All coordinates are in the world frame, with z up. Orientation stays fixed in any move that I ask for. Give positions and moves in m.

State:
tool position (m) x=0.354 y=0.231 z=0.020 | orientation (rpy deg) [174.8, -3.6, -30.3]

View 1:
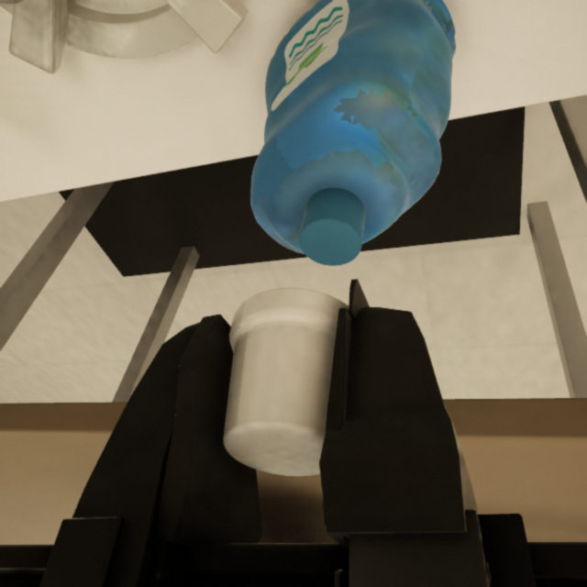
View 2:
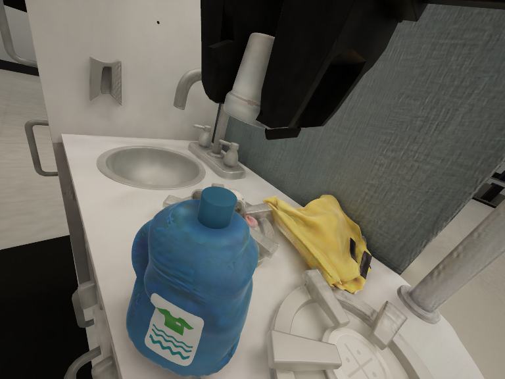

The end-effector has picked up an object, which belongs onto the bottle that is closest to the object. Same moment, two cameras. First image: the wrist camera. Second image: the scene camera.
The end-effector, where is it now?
x=0.354 y=0.231 z=0.020
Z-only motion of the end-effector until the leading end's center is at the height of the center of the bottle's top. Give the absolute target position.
x=0.354 y=0.231 z=-0.013
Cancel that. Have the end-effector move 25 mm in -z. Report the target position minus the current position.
x=0.000 y=0.000 z=-0.025
